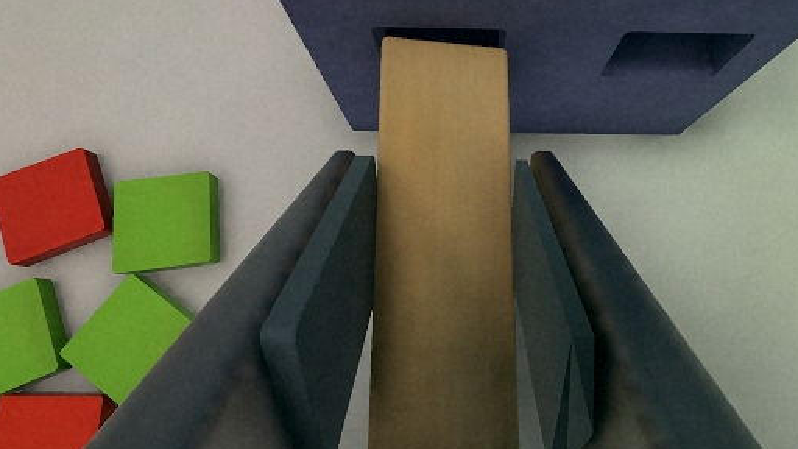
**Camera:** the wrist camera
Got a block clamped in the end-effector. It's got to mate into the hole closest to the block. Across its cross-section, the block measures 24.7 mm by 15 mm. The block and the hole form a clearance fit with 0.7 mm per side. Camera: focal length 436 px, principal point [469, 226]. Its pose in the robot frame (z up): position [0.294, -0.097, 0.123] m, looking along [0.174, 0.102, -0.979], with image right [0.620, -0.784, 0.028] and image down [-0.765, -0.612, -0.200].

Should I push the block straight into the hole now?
Not yet. Turn the block 8.9° anticlockwise, as seen from its back end. Then guide it straight in.
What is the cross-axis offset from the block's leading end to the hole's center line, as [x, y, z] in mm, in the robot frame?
[-0.2, 0.3, 0.5]
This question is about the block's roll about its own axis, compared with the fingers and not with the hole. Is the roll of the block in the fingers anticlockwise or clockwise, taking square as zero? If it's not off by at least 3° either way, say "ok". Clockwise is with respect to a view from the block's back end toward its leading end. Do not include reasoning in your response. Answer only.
clockwise
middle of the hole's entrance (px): [440, 53]
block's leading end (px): [442, 62]
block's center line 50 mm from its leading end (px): [441, 303]
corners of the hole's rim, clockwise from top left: [369, 26], [506, 29], [498, 75], [384, 73]
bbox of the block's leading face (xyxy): [381, 33, 508, 85]
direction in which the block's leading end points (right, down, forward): [-0.01, -0.98, 0.21]
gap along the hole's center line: 0.0017 m
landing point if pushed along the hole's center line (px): [442, 54]
